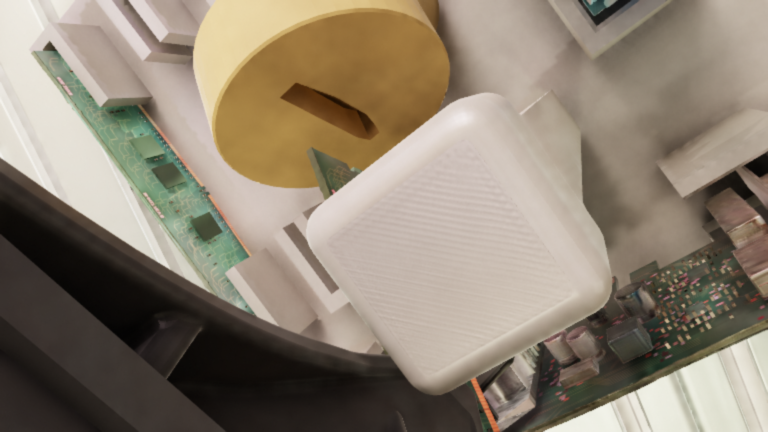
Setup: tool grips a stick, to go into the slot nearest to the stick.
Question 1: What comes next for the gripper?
Move the stick 3.0 mm to the right. Then push it straight in.
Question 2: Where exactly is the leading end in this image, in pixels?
[348, 167]
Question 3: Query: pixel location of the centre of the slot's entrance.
[337, 113]
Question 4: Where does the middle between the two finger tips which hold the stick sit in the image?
[444, 381]
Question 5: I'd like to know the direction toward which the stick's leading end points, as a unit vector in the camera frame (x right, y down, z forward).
[-0.36, -0.81, 0.47]
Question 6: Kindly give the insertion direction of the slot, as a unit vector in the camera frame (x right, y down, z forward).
[-0.35, -0.80, 0.48]
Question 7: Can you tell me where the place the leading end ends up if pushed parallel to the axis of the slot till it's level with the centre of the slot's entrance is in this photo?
[327, 117]
